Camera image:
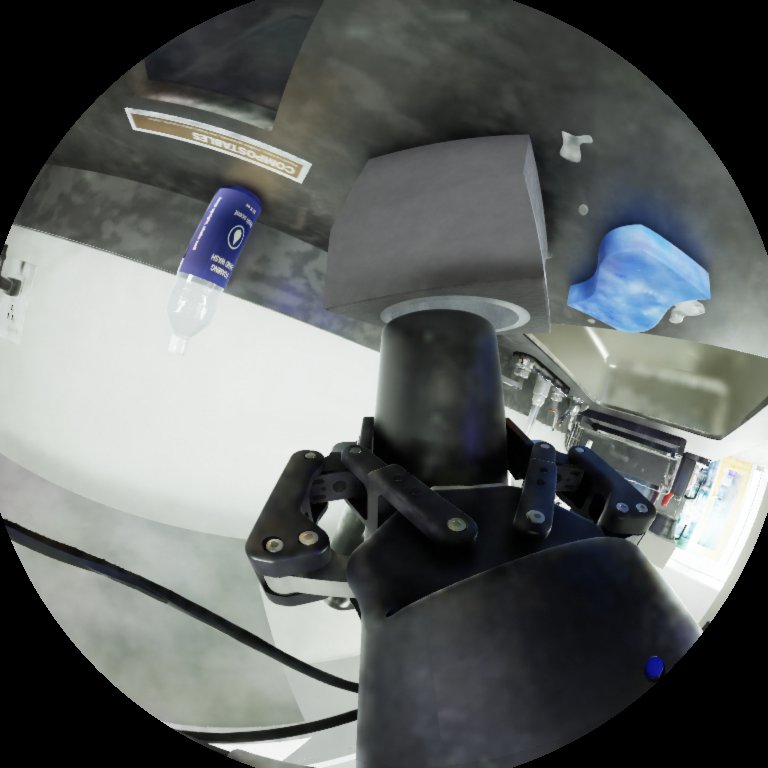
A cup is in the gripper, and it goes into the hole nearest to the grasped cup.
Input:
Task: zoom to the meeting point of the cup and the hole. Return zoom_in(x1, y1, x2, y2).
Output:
zoom_in(290, 250, 560, 520)
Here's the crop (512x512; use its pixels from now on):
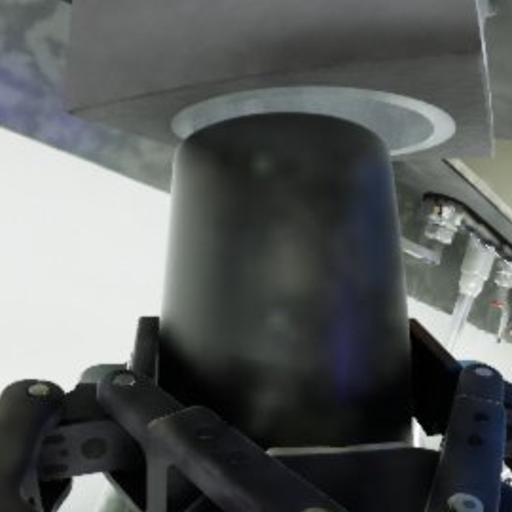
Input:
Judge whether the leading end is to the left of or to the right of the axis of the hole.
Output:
Left
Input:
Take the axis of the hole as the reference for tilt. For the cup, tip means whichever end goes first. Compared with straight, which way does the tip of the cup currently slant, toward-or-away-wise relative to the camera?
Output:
Away from the camera
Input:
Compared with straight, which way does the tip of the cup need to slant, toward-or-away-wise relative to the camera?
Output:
Toward the camera
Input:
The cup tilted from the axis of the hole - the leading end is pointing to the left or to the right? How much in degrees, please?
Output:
2° left
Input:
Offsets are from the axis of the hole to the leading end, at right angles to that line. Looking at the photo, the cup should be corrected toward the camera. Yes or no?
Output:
Yes
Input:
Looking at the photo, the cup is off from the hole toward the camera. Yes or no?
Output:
No
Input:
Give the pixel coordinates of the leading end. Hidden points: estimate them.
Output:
(282, 153)
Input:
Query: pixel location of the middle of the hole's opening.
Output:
(313, 132)
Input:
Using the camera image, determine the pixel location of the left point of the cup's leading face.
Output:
(178, 157)
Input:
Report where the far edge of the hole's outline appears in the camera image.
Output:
(310, 156)
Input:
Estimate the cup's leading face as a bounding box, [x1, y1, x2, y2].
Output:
[176, 107, 386, 184]
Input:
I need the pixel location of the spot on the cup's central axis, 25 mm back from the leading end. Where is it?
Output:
(283, 229)
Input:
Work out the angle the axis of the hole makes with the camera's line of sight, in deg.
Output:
76
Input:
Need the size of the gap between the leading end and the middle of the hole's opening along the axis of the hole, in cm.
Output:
0.5
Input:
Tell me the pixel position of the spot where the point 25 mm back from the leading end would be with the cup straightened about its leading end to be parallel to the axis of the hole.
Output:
(281, 230)
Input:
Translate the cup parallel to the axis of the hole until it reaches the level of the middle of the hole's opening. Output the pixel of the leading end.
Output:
(282, 137)
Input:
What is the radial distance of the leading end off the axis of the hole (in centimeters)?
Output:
1.2
